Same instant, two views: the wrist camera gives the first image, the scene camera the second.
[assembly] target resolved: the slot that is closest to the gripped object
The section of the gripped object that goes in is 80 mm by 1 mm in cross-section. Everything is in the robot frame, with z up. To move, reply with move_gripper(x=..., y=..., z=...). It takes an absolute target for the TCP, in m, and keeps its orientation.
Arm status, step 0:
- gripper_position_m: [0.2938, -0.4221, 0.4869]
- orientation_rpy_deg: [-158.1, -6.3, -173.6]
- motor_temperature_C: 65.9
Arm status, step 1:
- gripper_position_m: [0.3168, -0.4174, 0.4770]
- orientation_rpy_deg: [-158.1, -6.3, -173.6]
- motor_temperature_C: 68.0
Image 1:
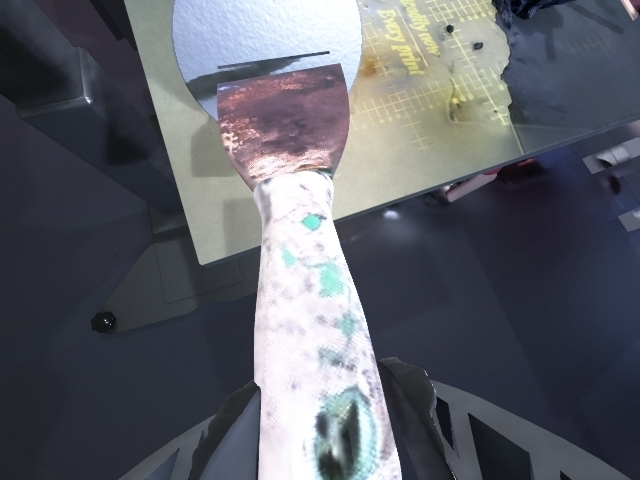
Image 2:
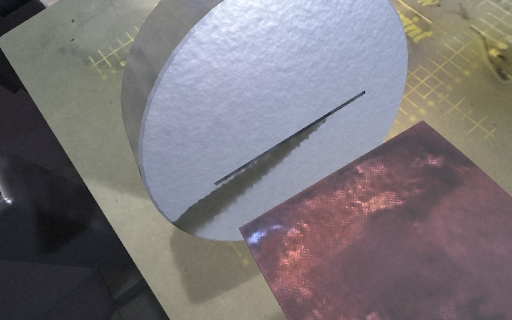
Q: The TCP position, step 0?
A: [0.2938, -0.4221, 0.4869]
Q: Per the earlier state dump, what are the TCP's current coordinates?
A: [0.3168, -0.4174, 0.4770]
